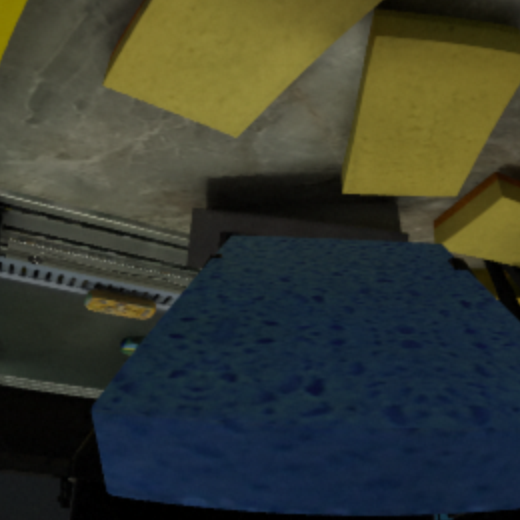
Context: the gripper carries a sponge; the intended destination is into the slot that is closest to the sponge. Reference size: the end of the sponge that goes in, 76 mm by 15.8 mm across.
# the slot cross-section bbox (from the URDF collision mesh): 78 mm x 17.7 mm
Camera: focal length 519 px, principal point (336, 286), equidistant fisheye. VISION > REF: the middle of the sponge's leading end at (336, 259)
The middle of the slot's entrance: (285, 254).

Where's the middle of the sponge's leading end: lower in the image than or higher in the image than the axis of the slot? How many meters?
0.0027 m higher

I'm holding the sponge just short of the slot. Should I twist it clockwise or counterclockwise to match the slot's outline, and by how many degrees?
Clockwise, 5 degrees.

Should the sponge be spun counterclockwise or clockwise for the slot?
Clockwise

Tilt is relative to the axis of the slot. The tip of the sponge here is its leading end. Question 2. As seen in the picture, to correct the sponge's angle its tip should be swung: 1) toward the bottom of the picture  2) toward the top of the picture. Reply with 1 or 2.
1

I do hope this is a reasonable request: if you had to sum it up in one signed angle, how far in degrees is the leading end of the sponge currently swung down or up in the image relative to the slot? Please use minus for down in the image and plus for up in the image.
+11°
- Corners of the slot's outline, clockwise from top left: (220, 230), (356, 246), (352, 278), (216, 261)
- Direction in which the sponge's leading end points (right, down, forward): [-0.02, -0.29, 0.96]
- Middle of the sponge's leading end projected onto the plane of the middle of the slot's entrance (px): (334, 249)
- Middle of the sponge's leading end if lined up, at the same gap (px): (259, 267)

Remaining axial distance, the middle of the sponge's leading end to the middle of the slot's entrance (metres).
Hard to tell when looking along the axis: about 0.0860 to 0.1170 m. A side view would settle it.
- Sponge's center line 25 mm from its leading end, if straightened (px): (337, 264)
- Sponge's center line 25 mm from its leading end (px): (338, 279)
